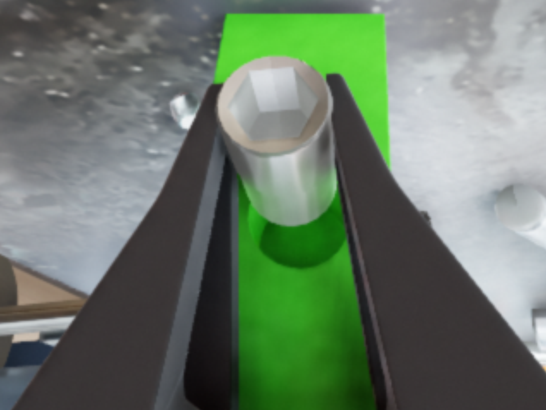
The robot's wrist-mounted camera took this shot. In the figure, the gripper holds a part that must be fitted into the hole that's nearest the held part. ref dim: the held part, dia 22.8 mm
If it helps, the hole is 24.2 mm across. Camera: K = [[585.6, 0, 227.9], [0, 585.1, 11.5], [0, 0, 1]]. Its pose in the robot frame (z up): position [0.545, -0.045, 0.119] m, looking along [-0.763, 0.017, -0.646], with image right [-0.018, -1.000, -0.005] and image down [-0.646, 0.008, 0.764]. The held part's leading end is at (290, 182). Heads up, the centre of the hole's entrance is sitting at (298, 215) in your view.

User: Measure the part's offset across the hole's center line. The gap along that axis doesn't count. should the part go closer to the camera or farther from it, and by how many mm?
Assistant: closer to the camera, 7.1 mm
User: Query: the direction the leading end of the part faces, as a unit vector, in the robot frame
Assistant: [-0.99, -0.16, -0.01]
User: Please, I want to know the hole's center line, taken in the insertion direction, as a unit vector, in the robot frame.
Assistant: [-0.99, -0.14, 0.00]
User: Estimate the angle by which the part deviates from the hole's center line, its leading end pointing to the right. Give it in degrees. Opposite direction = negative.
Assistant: 1
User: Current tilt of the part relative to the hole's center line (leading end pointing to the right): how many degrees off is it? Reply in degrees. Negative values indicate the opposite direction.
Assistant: 1
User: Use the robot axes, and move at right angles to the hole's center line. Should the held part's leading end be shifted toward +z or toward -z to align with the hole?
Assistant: +z
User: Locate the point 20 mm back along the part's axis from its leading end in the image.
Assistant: (282, 144)
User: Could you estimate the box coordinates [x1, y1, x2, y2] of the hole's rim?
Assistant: [247, 168, 349, 268]
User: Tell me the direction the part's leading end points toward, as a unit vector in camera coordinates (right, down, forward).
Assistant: [0.18, 0.63, 0.76]
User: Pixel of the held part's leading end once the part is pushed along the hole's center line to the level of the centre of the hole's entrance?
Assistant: (292, 187)
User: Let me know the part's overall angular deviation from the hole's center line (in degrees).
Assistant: 1
